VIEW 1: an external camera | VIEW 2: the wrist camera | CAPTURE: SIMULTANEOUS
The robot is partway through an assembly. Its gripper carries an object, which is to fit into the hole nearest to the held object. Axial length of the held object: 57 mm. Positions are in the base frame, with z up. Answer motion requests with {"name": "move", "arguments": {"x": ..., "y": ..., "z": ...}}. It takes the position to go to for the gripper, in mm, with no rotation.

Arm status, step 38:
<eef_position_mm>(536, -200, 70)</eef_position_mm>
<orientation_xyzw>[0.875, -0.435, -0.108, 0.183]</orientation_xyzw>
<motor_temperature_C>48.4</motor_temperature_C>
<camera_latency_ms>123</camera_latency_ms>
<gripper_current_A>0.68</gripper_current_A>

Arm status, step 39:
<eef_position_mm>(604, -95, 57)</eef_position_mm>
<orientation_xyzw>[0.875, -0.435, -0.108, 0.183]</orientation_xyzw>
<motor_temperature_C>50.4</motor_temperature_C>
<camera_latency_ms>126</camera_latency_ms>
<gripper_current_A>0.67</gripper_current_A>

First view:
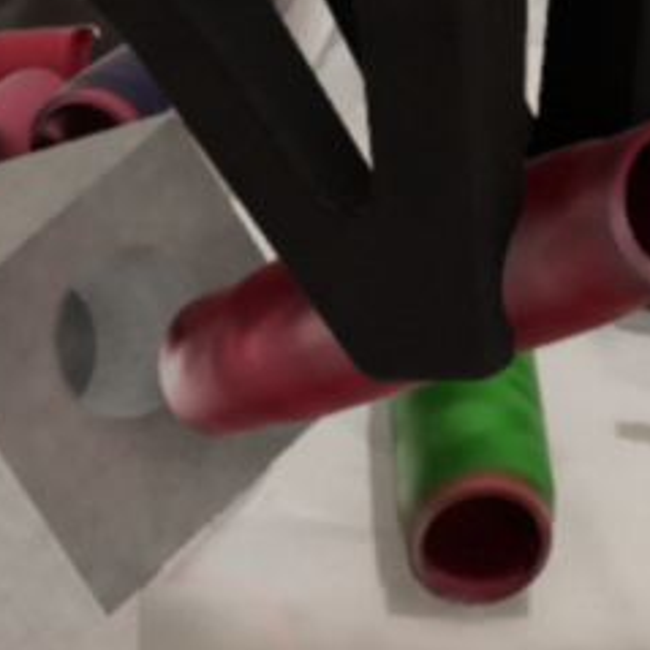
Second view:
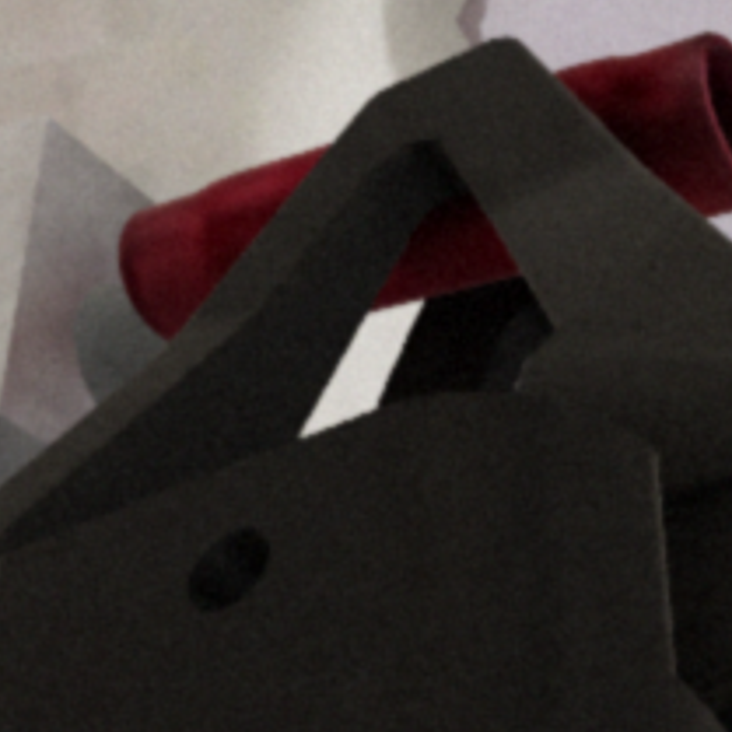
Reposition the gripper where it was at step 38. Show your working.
Now at (604, -95, 57)
Move by (-68, -105, 13)
x: 604 - 68 = 536
y: -95 - 105 = -200
z: 57 + 13 = 70
Answer: {"name": "move", "arguments": {"x": 536, "y": -200, "z": 70}}
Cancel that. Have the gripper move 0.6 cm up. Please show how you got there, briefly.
Now at (604, -95, 57)
Move by (0, 0, 6)
x: 604 + 0 = 604
y: -95 + 0 = -95
z: 57 + 6 = 63
Answer: {"name": "move", "arguments": {"x": 604, "y": -95, "z": 63}}
